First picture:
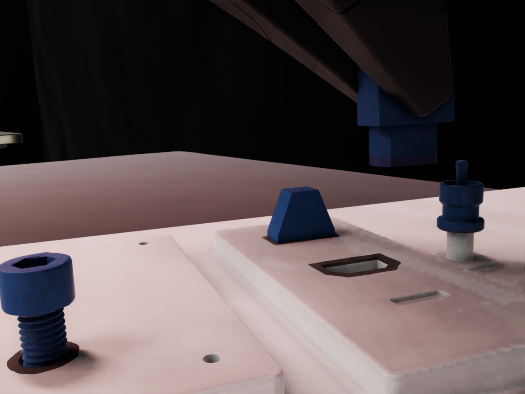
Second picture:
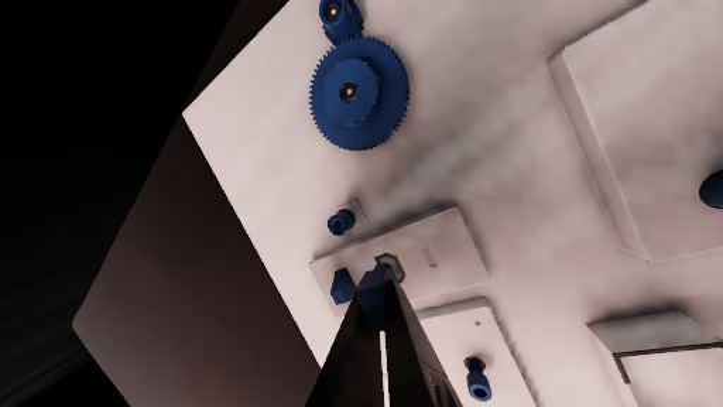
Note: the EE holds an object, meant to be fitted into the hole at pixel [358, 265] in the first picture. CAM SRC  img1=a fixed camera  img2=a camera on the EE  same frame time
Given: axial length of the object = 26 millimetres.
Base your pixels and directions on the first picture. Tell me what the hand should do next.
Shift the object 12 mm left and 2 mm away from the camera. Then slide it straight in.
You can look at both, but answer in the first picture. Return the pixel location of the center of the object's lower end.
(405, 164)
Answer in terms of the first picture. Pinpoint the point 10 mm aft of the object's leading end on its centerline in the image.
(404, 125)
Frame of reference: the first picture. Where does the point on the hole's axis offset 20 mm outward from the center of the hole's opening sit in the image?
(357, 194)
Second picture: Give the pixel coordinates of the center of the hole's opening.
(391, 269)
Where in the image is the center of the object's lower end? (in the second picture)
(388, 276)
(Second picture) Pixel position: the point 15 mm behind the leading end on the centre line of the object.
(381, 293)
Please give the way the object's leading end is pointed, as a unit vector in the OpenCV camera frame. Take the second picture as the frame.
[0.32, -0.23, 0.92]
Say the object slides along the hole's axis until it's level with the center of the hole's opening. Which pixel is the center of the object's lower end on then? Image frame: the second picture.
(396, 253)
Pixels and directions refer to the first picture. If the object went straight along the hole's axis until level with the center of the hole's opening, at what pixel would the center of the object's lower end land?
(404, 269)
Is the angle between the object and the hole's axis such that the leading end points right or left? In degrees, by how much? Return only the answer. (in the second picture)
1° right
